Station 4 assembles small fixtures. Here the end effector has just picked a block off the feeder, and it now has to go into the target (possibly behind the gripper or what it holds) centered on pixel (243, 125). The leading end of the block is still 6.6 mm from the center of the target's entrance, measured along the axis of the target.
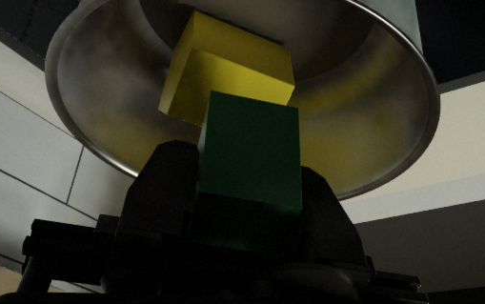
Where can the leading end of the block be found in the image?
(241, 143)
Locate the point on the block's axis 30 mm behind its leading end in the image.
(237, 220)
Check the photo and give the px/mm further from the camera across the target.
1.8
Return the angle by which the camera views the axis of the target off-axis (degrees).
55.6°
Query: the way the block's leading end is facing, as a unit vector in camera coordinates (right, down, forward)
[0.00, -0.77, 0.64]
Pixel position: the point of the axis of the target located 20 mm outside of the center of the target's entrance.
(236, 180)
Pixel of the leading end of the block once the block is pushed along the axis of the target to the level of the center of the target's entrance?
(243, 126)
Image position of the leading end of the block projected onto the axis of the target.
(241, 142)
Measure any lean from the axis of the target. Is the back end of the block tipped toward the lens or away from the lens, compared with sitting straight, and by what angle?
Toward the lens, 11.8°
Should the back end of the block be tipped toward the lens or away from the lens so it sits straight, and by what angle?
Away from the lens, 11.8°
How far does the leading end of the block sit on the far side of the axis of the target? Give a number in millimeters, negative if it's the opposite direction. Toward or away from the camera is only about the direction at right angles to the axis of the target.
0.4
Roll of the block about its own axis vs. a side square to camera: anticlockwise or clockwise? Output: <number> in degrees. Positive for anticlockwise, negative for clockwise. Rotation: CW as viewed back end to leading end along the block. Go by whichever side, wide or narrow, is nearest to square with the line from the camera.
-10.0
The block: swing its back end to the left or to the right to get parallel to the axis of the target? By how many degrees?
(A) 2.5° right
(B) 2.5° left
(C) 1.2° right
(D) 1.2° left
B
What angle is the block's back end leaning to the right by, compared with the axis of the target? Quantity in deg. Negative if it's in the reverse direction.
2.5
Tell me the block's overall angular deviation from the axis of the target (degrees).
12.0°
